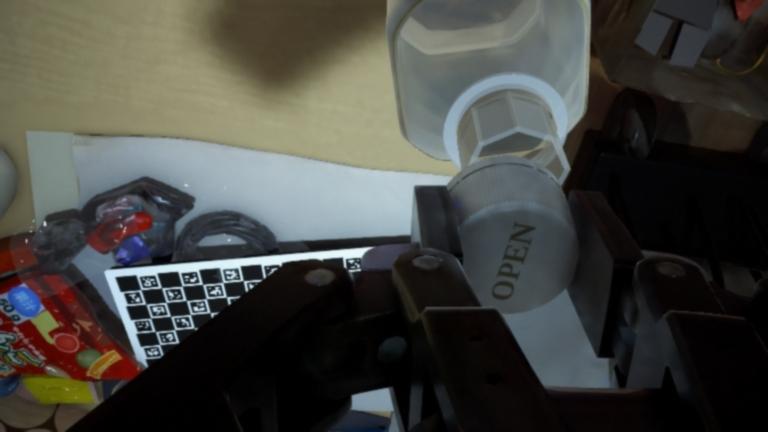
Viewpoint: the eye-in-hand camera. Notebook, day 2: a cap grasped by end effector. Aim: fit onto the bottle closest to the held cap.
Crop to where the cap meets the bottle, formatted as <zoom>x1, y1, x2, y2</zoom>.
<zoom>380, 70, 660, 350</zoom>
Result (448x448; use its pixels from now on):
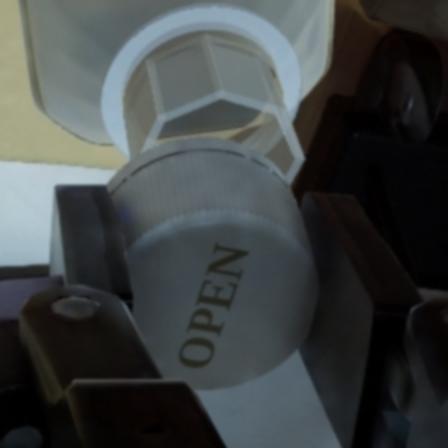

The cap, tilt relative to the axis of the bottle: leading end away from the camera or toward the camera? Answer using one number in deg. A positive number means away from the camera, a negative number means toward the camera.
7

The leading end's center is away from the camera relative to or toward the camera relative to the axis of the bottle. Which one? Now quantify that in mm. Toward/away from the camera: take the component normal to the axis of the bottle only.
Away, 7 mm

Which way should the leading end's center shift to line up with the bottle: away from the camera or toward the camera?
Toward

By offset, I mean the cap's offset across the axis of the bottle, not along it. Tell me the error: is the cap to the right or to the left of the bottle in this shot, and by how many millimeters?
To the left, 6 millimeters

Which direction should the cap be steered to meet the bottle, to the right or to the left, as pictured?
It should be steered to the right.
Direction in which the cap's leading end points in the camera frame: [0.01, -0.50, 0.86]
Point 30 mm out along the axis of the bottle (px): [252, 292]
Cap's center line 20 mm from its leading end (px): [211, 302]
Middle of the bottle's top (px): [218, 164]
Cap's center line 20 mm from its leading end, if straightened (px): [212, 316]

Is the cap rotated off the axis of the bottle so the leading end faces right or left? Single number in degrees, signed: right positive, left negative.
-1
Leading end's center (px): [193, 229]
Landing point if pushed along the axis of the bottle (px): [188, 207]
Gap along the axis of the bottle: 6 mm
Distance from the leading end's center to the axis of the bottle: 9 mm
